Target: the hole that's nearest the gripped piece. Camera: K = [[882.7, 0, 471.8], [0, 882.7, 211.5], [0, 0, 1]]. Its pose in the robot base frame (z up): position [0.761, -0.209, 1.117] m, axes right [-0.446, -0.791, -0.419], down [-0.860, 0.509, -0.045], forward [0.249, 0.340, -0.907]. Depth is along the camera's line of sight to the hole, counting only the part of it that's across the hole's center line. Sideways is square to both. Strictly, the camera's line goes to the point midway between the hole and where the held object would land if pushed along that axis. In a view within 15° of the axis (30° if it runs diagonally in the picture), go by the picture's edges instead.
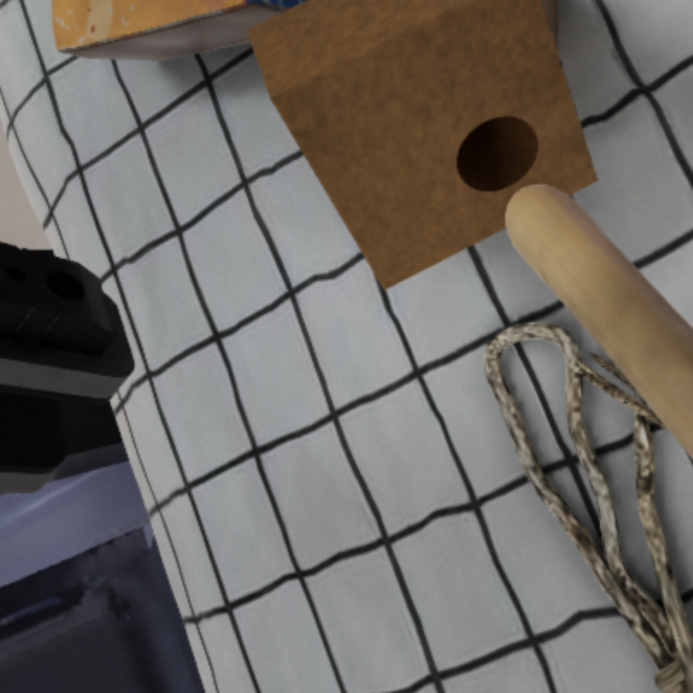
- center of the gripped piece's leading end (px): (529, 207)
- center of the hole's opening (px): (497, 154)
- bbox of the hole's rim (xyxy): [456, 116, 538, 191]
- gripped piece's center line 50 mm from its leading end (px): (644, 337)
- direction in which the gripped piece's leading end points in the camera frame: [-0.39, -0.50, 0.77]
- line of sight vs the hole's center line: 38 deg
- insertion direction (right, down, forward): [-0.33, -0.56, 0.76]
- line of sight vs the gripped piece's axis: 42 deg

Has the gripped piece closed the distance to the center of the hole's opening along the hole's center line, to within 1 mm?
no
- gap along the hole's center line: 30 mm

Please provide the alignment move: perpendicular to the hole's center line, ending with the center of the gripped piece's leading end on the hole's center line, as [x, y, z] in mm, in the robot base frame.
[-3.1, -0.1, -4.9]

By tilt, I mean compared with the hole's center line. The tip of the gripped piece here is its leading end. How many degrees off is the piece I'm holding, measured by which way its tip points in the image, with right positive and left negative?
-5°

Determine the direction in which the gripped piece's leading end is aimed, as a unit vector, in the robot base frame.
[0.80, 0.32, -0.51]

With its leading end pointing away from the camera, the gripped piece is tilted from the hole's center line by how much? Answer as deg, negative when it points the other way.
+1

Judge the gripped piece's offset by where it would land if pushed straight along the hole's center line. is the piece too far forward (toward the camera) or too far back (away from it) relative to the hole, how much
too far forward, 6 mm

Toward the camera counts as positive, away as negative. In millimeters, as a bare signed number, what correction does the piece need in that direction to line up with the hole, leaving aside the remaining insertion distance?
-6
